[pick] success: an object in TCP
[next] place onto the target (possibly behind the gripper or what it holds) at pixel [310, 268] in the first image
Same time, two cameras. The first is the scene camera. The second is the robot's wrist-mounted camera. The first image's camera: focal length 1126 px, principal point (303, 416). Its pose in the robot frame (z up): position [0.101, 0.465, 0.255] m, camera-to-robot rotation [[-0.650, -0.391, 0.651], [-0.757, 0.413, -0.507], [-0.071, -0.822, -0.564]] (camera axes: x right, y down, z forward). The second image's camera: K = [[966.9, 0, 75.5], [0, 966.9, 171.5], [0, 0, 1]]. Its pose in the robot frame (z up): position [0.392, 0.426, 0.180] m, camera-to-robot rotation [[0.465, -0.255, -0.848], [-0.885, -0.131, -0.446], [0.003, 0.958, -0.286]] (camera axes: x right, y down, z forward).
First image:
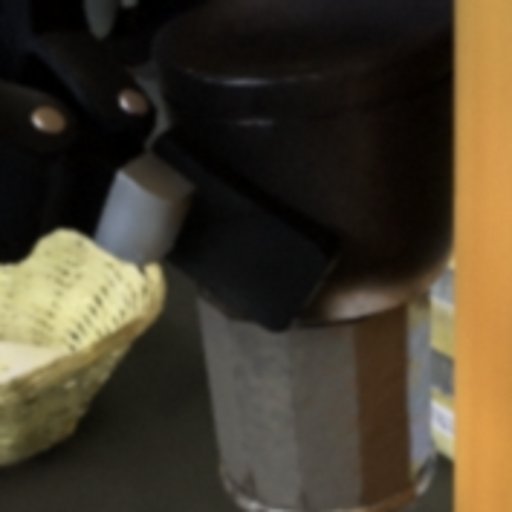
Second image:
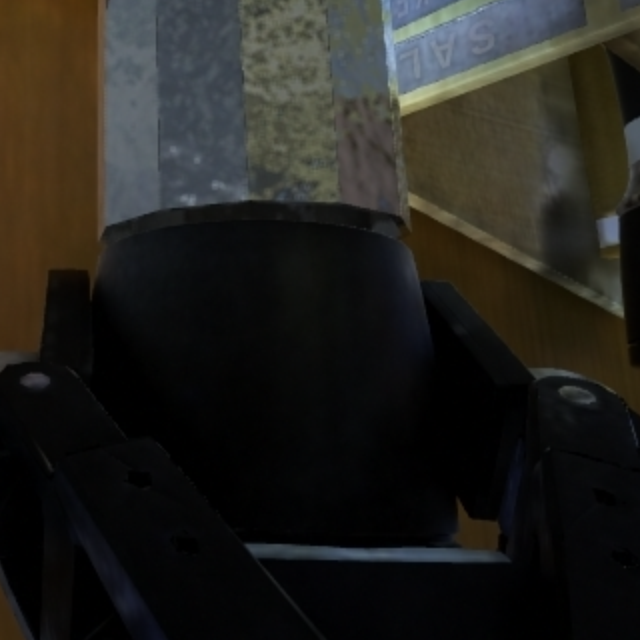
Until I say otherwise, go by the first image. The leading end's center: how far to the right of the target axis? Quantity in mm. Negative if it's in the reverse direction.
4.3
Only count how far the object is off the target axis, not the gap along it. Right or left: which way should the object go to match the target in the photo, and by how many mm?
Left, 4.3 mm
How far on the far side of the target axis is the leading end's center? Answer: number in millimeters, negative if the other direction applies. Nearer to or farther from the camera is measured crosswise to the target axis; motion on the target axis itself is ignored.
-1.0
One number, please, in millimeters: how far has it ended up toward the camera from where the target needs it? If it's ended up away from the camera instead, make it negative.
+1.0 mm
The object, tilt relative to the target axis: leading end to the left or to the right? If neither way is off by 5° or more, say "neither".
neither
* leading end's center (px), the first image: (330, 260)
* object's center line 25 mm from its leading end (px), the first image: (320, 148)
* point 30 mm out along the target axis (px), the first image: (300, 131)
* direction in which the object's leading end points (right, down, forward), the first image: [0.10, 0.81, 0.58]
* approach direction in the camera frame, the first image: [0.07, 0.82, 0.56]
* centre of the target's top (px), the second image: (250, 240)
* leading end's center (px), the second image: (251, 256)
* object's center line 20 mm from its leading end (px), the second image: (254, 378)
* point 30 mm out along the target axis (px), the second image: (261, 430)
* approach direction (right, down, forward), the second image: [0.00, -0.96, 0.29]
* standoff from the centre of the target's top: 1.9 mm
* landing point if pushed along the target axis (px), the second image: (250, 245)
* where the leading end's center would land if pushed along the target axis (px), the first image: (331, 268)
